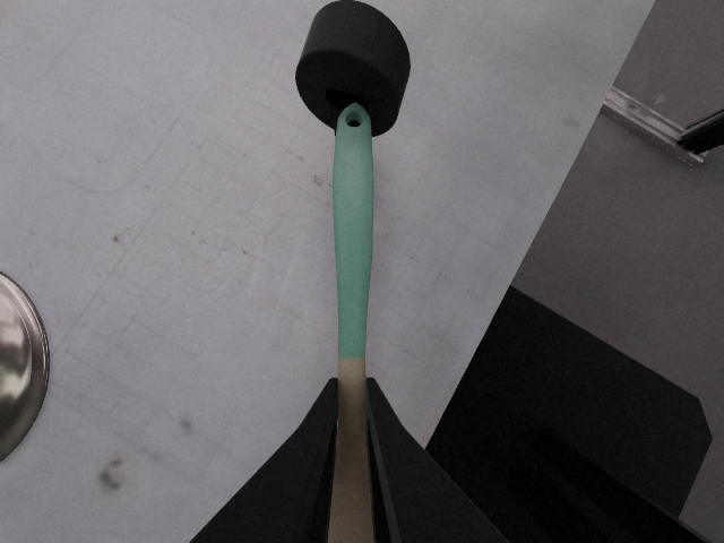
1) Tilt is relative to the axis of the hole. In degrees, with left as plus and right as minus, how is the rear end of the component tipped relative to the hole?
-15°
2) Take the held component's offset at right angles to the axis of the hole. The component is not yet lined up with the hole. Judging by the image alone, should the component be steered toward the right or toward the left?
Toward the left
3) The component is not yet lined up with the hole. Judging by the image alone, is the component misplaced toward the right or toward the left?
Toward the right
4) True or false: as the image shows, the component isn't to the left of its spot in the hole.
True
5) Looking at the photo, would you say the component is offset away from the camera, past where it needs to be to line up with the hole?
No
